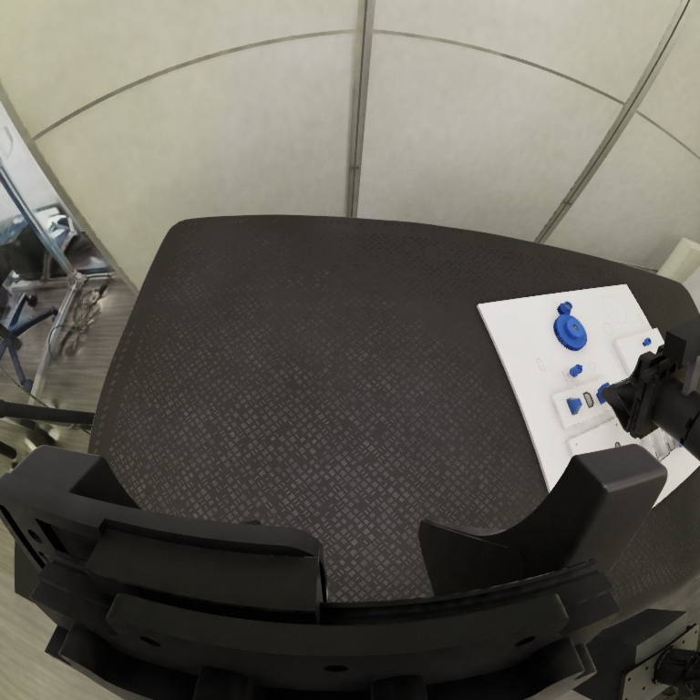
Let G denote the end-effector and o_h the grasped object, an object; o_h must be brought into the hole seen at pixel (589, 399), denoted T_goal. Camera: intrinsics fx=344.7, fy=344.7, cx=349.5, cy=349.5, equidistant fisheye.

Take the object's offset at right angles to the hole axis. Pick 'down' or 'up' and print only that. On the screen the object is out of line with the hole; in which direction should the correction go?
up
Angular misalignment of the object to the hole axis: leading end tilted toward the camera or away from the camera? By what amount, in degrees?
Hard to tell from this view: somewhere between 7° toward and 22° away. I'd look again from closer, or from another side.
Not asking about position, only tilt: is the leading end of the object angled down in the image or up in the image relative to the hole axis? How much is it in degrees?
Can't tell exactly from this view: probably between 13° up and 16° down. I'd look again from closer, or from another side.
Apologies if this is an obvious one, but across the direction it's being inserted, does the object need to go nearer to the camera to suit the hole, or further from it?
nearer
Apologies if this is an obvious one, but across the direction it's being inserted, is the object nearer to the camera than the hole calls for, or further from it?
further
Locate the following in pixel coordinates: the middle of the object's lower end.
[600, 398]
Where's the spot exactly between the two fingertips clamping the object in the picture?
[605, 390]
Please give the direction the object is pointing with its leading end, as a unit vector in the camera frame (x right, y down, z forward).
[0.12, 0.57, 0.82]
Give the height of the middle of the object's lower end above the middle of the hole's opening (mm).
12.7
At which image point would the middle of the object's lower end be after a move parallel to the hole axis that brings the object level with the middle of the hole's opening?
[594, 401]
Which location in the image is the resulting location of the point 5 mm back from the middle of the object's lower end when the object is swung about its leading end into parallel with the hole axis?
[602, 397]
